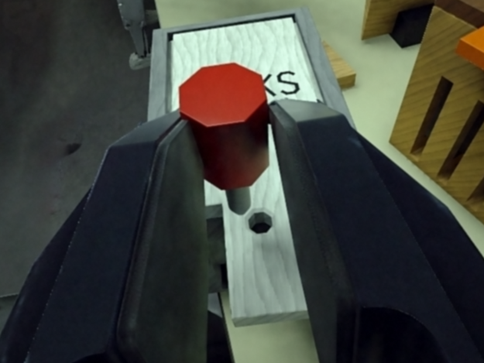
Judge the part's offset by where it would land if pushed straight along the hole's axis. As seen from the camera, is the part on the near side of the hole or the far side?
near
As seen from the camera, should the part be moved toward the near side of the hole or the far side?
far
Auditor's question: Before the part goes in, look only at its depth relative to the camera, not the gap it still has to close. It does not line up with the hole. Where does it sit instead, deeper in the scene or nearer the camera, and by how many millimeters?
Nearer the camera, 4 mm
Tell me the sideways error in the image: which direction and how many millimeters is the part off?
Left, 5 mm
